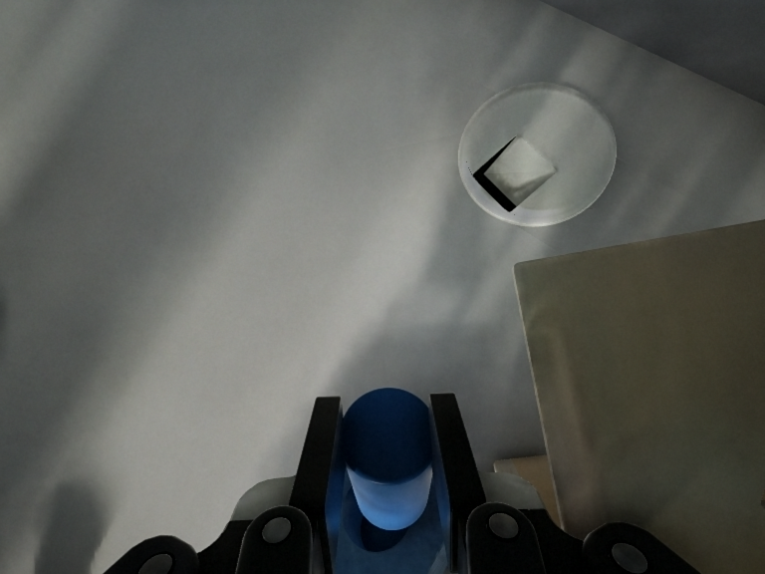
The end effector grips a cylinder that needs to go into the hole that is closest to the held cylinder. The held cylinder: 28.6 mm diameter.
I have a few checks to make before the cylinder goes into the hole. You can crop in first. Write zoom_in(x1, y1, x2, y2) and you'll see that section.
zoom_in(300, 394, 480, 574)
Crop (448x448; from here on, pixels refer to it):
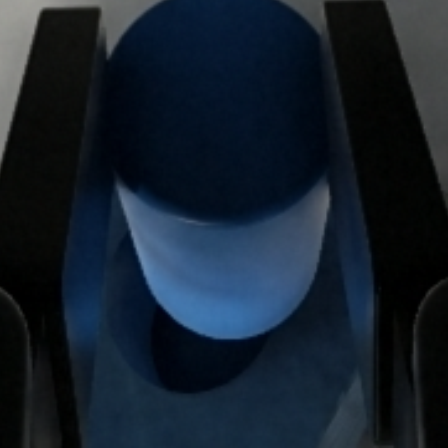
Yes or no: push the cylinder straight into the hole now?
No. Tilt the cylinder's tail end 8° left, pivoting on its leading end. Move the cylinder 8.3 mm left and 4.4 mm toward the bottom of the picture. Then slide it straight in.
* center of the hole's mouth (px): (191, 287)
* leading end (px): (229, 237)
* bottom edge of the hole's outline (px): (190, 393)
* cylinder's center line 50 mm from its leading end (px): (221, 118)
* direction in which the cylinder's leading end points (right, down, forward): [0.04, 0.67, 0.74]
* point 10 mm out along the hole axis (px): (179, 272)
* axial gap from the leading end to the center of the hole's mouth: 11.1 mm
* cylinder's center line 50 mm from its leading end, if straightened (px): (162, 121)
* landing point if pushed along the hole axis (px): (240, 256)
